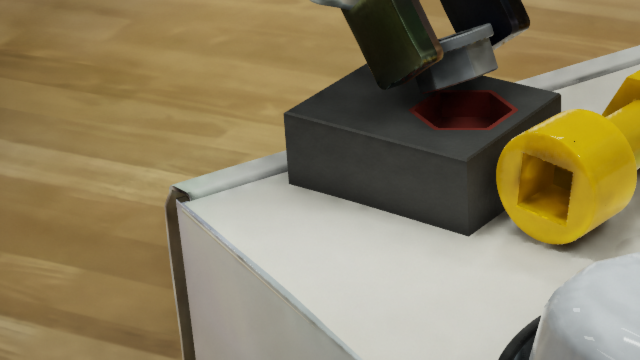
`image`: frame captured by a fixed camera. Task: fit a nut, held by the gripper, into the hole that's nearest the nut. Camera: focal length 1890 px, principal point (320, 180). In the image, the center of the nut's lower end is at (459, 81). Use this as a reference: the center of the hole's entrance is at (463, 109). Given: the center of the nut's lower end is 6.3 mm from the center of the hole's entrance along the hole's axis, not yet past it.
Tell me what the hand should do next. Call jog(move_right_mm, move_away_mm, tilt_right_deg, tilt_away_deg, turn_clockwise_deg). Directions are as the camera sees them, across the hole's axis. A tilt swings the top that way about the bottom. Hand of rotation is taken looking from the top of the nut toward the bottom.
jog(0.7, -3.6, 17, -21, 0)
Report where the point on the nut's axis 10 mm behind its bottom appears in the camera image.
(447, 44)
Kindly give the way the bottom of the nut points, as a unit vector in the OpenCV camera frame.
[0.32, 0.94, 0.07]
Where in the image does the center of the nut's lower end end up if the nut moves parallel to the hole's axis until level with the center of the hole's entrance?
(460, 104)
